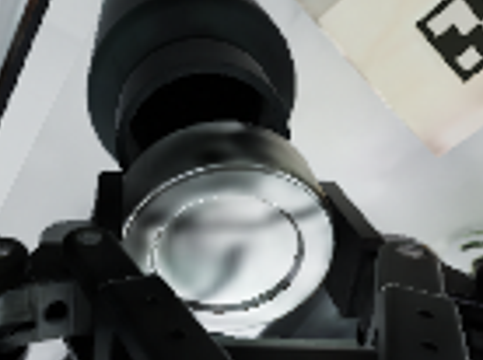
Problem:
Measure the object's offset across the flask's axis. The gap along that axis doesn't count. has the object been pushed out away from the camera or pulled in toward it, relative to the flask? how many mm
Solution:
pushed out away from the camera, 17.9 mm
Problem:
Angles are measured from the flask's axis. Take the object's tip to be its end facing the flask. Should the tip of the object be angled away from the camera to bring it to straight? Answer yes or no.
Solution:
yes
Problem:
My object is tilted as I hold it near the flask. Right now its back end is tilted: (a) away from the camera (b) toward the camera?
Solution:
a
